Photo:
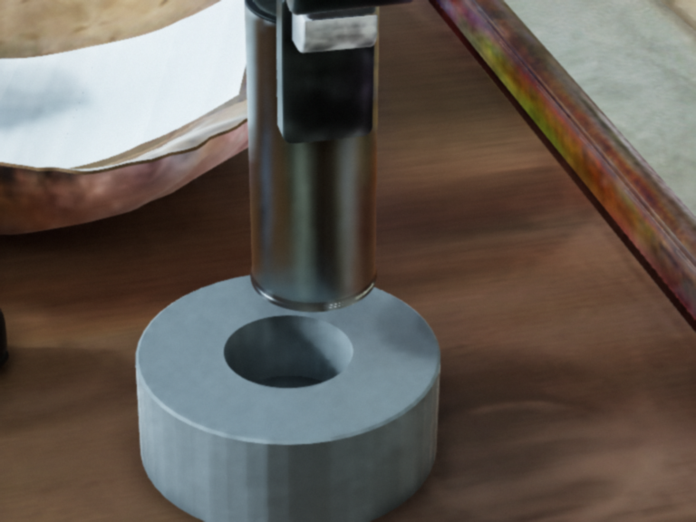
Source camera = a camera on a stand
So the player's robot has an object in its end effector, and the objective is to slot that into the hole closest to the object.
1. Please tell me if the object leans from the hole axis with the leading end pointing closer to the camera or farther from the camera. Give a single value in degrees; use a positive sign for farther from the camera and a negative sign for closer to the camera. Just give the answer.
2

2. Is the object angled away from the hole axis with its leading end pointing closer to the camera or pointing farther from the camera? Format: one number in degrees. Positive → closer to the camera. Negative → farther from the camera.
-2

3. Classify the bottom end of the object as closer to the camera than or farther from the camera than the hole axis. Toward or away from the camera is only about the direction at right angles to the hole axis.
farther

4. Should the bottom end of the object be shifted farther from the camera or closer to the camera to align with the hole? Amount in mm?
closer, 9.7 mm

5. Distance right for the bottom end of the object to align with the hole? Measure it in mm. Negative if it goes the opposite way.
-6.6

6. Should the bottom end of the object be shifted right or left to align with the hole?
left

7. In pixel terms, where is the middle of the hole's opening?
(288, 350)

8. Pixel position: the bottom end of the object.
(313, 276)

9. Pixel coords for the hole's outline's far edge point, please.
(288, 315)

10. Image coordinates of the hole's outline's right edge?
(352, 350)

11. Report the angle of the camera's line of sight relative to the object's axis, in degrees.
56 degrees

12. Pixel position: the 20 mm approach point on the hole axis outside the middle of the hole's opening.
(288, 285)

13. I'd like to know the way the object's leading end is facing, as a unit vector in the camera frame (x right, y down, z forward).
[0.00, 0.83, 0.55]

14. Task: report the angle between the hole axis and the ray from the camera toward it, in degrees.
56 degrees

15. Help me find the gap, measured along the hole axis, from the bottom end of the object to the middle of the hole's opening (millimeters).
16.6 mm

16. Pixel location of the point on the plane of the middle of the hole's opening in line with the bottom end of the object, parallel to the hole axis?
(313, 329)
